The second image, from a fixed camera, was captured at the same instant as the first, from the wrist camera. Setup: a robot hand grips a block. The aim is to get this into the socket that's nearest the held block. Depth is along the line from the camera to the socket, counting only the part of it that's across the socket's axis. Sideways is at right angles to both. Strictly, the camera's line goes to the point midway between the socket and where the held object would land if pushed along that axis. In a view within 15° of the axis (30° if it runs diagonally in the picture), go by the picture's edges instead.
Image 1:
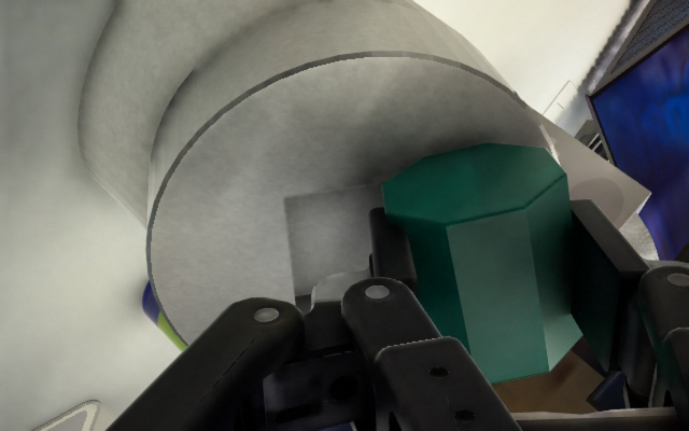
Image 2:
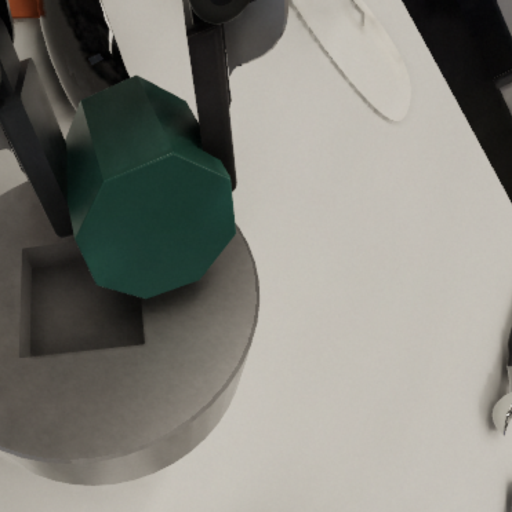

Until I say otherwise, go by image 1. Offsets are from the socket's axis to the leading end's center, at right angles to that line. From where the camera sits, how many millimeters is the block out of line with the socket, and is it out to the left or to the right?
27.3 mm, to the right

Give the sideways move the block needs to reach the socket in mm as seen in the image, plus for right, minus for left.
-27.3 mm

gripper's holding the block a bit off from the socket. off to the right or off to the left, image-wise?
to the right

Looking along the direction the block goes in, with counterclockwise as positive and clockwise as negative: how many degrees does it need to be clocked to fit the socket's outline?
-9°

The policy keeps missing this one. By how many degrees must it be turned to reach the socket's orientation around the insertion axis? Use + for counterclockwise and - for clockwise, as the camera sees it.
-9°

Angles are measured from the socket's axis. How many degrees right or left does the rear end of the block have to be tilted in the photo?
5° right.

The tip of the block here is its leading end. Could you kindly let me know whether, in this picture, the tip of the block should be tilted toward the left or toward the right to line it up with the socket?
The tip should be tilted toward the left.

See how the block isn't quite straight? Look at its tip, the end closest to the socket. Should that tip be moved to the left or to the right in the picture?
Left

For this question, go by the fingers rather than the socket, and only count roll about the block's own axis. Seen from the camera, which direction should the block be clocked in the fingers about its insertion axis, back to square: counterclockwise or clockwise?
clockwise

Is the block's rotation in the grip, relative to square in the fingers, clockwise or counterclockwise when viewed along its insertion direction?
Counterclockwise

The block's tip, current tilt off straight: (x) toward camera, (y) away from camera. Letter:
y

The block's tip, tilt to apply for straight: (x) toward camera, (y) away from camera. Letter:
x
